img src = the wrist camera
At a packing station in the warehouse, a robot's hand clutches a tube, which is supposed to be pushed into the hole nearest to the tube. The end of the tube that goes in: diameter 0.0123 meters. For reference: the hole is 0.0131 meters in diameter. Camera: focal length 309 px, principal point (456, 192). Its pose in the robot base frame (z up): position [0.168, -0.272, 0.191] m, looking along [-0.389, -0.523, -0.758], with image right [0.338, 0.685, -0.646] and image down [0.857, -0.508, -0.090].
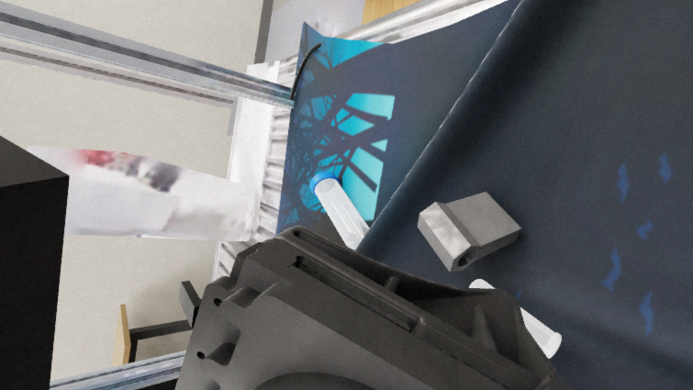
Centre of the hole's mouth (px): (466, 259)
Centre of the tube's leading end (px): (470, 284)
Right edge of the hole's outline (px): (475, 252)
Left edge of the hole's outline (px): (457, 265)
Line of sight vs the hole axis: 67°
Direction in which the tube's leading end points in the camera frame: [-0.81, -0.54, 0.23]
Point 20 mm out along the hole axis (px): (486, 285)
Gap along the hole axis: 13.7 mm
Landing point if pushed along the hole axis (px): (457, 266)
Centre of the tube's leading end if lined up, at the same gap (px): (480, 276)
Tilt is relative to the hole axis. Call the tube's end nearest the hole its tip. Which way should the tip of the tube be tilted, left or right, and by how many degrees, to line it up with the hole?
Right, 17 degrees
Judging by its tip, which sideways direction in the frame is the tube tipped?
Left
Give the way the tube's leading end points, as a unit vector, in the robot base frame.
[-0.83, -0.40, 0.39]
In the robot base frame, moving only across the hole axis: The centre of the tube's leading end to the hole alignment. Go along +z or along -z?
-z
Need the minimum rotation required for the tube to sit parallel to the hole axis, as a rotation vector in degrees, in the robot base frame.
[8, -22, -5]
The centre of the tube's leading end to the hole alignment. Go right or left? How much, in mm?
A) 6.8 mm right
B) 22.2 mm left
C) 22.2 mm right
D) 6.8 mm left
A
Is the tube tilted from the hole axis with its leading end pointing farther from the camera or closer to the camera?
Closer
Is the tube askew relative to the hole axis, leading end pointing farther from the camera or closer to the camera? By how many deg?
Closer, 17°
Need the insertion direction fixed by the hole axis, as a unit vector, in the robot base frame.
[-0.94, -0.35, 0.00]
